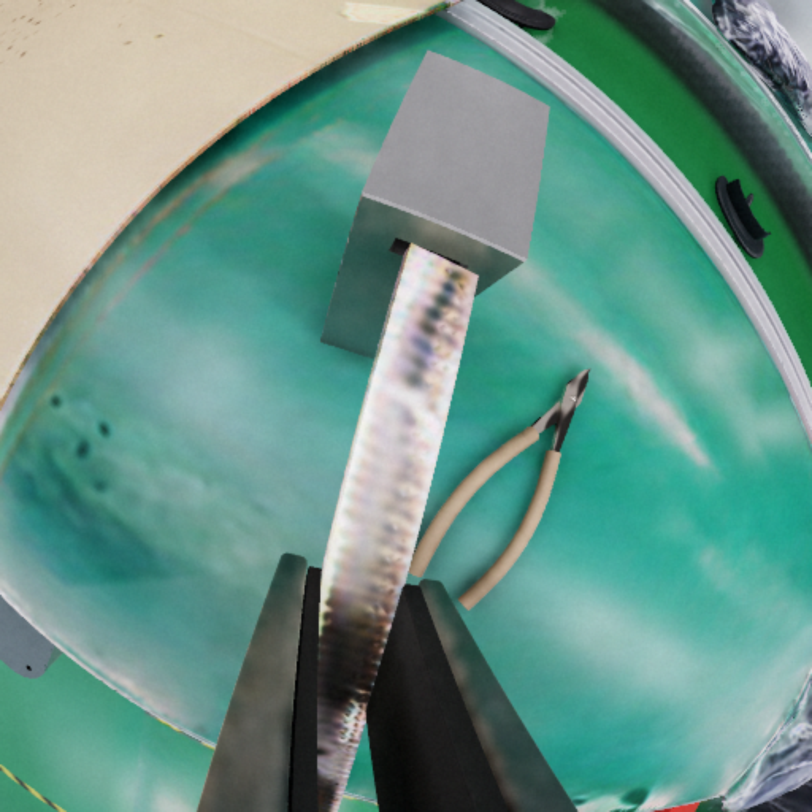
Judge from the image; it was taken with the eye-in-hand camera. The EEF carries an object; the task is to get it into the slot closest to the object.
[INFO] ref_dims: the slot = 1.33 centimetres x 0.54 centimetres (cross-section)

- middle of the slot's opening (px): (428, 258)
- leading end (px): (441, 259)
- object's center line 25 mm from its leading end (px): (403, 407)
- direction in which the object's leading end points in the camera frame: [0.25, -0.97, 0.05]
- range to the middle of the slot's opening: 7.1 cm
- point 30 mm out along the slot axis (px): (379, 426)
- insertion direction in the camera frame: [0.26, -0.96, 0.12]
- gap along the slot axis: 1.4 mm
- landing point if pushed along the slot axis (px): (443, 252)

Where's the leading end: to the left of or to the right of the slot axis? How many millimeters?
2.3 mm right

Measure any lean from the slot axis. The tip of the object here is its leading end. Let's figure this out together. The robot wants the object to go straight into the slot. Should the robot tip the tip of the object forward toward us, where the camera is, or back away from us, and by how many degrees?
Back away from us, 4 degrees.

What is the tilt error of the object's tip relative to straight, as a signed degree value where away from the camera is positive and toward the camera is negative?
-4°

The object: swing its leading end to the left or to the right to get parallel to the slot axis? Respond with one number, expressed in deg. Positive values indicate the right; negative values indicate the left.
+1

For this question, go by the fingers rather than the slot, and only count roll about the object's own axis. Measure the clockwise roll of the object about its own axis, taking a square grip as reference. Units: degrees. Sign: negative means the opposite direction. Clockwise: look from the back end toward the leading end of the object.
+2

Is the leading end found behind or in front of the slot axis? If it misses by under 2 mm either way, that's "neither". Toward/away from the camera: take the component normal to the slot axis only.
in front
